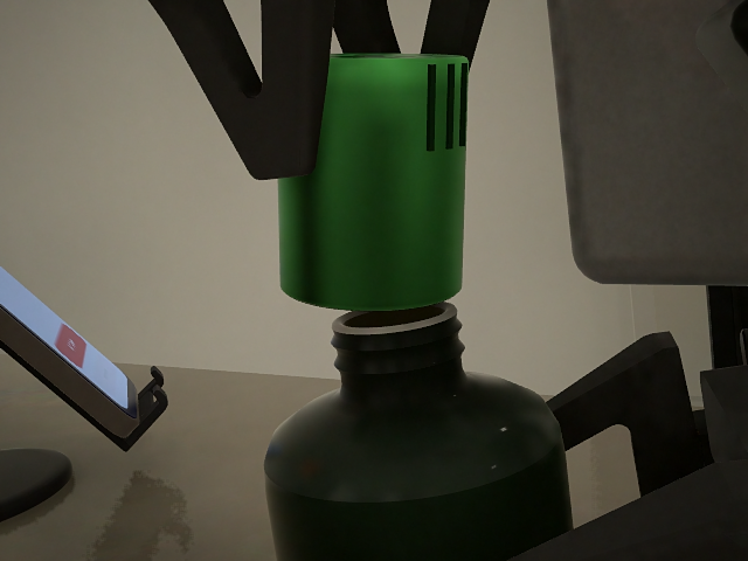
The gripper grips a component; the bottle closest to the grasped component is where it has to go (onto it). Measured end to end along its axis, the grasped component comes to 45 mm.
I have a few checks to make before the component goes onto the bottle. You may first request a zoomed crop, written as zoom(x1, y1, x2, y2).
zoom(170, 0, 600, 430)
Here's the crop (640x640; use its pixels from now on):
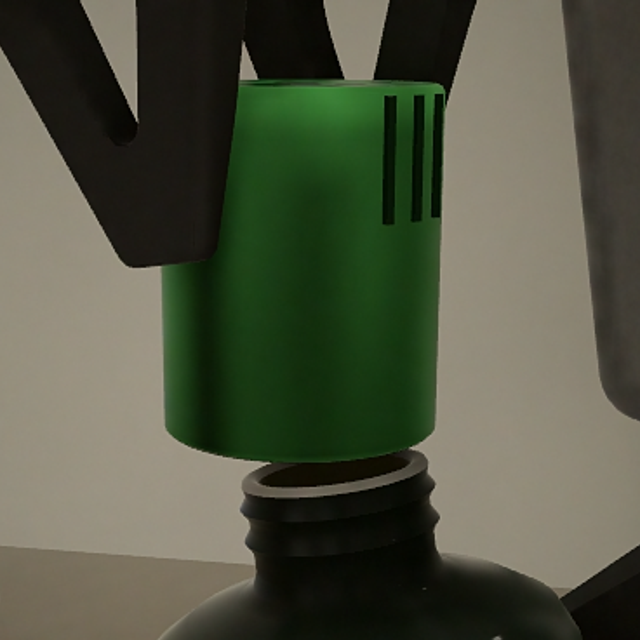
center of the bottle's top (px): [333, 466]
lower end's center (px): [300, 424]
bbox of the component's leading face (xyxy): [165, 391, 435, 464]
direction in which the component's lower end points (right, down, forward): [0.00, 0.96, 0.26]
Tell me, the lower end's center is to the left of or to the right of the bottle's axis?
left
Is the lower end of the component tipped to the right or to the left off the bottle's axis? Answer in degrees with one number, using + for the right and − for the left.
-8
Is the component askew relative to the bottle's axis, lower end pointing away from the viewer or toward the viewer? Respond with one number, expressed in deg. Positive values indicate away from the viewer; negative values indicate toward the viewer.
6
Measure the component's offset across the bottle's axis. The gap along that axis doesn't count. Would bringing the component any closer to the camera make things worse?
No
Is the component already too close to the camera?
No
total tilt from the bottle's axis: 10°
